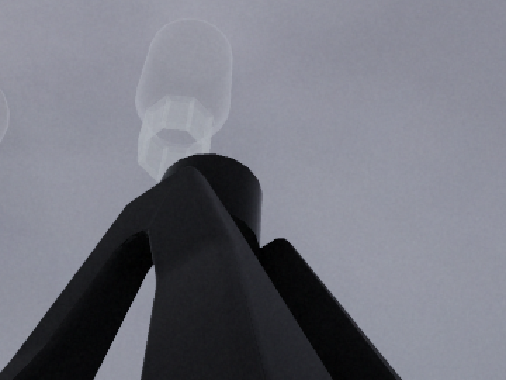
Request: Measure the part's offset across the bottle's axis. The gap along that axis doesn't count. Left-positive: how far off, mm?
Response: -7.7 mm

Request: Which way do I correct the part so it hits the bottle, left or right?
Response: left

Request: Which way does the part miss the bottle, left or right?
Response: right

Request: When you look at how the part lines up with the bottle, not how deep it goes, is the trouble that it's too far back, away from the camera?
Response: Yes

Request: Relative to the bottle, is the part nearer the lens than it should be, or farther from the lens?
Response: Farther

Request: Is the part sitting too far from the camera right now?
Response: Yes

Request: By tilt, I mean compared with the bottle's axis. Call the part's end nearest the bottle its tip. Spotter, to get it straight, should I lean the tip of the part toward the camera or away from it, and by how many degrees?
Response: Away from the camera, 5°

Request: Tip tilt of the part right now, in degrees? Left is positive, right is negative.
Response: -2°

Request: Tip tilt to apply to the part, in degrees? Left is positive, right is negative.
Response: +2°

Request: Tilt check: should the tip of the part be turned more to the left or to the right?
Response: left
